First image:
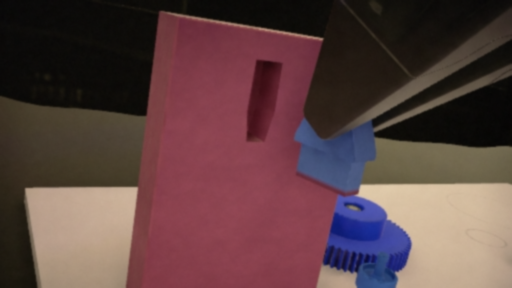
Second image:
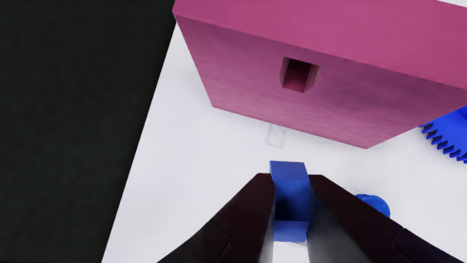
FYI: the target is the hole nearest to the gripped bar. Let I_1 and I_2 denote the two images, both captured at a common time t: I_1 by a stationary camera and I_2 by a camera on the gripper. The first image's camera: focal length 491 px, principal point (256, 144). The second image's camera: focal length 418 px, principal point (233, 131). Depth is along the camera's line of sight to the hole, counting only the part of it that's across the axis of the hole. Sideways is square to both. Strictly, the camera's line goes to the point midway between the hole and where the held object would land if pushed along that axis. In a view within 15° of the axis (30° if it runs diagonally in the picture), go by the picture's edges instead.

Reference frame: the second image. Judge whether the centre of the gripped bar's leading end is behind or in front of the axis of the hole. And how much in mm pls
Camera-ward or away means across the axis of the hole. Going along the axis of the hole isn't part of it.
behind, 2.7 mm
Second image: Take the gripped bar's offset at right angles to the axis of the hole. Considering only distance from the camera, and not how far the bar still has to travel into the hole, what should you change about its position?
Move it closer to the camera
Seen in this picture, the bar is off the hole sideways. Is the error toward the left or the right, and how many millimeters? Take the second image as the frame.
Toward the right, 3.1 mm
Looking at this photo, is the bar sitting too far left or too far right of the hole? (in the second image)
It's sitting too far right.
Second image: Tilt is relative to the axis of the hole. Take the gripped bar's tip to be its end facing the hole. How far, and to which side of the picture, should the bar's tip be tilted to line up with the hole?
15° to the right
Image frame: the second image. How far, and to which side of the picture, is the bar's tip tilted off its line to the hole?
15° to the left
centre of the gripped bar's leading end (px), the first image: (306, 130)
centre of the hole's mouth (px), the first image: (262, 102)
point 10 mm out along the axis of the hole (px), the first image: (277, 110)
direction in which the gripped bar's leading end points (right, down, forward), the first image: [-0.66, -0.28, 0.70]
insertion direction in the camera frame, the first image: [-0.45, -0.31, 0.84]
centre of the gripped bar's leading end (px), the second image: (287, 160)
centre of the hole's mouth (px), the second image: (297, 77)
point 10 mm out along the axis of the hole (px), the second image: (288, 112)
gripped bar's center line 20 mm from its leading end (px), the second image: (287, 236)
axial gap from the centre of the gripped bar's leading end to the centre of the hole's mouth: 22.4 mm
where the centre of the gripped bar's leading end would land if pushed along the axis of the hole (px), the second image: (307, 83)
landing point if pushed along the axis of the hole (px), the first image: (269, 110)
